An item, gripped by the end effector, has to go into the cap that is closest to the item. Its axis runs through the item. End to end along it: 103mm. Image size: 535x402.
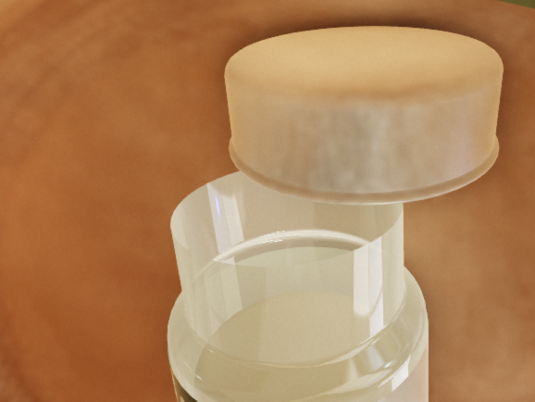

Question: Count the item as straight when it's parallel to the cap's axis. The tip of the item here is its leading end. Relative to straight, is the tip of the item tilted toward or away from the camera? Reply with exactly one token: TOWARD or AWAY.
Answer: AWAY

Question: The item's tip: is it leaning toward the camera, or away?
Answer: away

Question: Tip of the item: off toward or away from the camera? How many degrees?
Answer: Away, 6°

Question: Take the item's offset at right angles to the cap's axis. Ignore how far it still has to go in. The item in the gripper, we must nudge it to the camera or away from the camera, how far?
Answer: Away from the camera, 3.7 mm.

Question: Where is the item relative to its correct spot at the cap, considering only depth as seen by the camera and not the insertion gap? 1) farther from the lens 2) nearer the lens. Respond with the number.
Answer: 2

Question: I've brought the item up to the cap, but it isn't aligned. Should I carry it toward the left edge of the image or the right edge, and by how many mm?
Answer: The right edge, 11.8 mm

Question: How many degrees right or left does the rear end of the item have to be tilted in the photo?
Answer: 2° left.

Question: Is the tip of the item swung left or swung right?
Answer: It's swung left.
